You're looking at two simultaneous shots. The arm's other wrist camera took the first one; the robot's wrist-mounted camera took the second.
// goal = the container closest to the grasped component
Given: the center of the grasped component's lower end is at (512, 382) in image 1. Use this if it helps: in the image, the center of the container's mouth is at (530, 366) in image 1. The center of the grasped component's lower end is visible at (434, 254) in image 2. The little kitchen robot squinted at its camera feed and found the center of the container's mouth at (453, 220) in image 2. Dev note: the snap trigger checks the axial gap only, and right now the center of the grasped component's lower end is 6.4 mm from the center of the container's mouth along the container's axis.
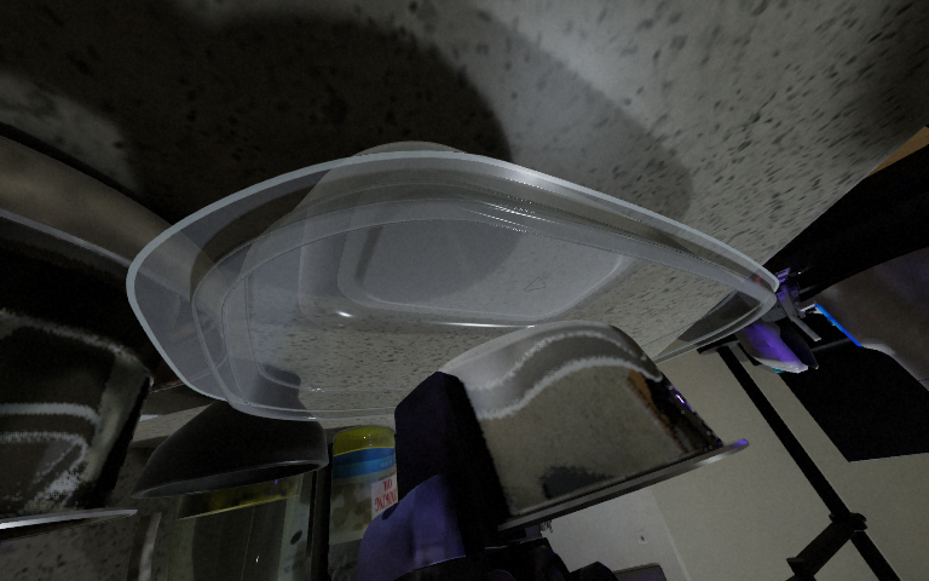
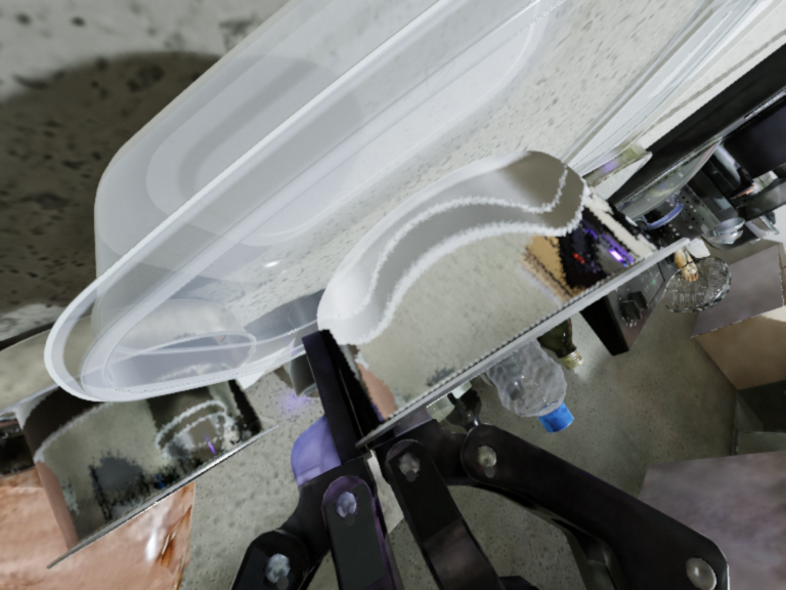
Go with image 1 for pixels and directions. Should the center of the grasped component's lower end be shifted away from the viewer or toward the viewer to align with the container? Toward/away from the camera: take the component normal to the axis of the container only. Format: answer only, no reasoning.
away
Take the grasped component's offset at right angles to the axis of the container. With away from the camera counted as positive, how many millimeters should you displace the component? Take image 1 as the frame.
8.1 mm
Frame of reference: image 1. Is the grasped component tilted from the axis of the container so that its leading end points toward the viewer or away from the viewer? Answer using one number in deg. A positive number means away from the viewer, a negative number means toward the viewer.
6
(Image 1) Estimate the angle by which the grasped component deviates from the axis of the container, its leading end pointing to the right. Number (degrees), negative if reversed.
-7
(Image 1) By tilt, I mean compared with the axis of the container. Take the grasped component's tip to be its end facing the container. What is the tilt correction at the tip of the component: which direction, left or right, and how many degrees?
Right, 7°
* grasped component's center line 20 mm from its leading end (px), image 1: (532, 431)
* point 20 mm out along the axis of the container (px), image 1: (545, 413)
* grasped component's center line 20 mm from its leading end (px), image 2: (466, 299)
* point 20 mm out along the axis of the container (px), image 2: (485, 265)
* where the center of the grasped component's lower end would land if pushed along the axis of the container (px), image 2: (424, 240)
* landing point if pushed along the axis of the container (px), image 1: (508, 367)
